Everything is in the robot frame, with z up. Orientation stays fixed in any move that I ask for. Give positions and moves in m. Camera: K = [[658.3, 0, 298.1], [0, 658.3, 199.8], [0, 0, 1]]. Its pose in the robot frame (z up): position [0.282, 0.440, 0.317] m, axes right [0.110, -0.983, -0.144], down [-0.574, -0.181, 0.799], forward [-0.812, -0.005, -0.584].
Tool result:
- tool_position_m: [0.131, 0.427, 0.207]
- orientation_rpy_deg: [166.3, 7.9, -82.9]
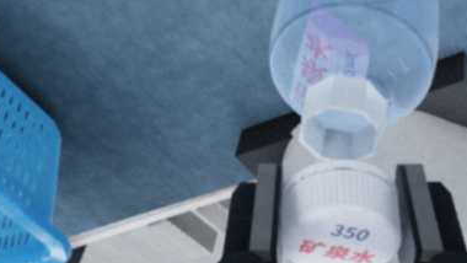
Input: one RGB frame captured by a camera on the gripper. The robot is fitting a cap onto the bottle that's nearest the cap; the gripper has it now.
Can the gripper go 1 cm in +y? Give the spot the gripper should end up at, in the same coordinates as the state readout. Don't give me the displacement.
[0.131, 0.437, 0.207]
